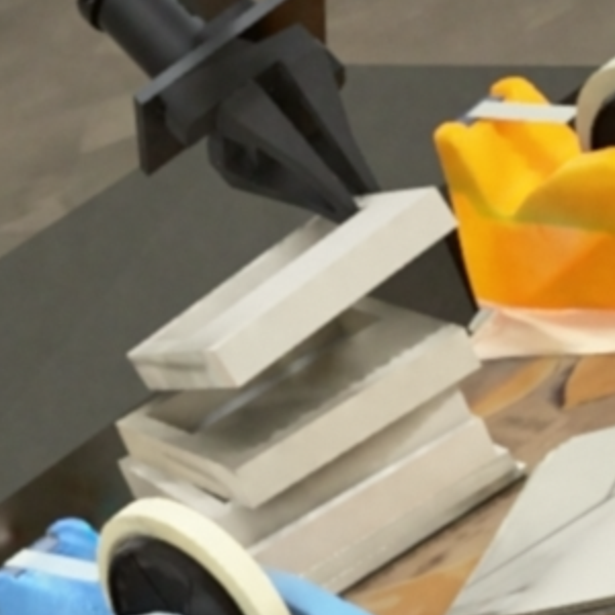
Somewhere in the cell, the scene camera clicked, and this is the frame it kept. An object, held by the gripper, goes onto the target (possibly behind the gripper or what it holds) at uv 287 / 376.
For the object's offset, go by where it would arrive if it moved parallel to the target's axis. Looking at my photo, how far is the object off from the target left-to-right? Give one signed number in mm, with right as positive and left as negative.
+18 mm

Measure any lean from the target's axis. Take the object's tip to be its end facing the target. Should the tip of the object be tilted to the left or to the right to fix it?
The tip should be tilted to the left.

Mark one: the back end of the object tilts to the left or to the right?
left

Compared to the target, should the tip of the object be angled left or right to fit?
Left.

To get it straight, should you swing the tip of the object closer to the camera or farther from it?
farther

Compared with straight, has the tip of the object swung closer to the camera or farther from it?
closer
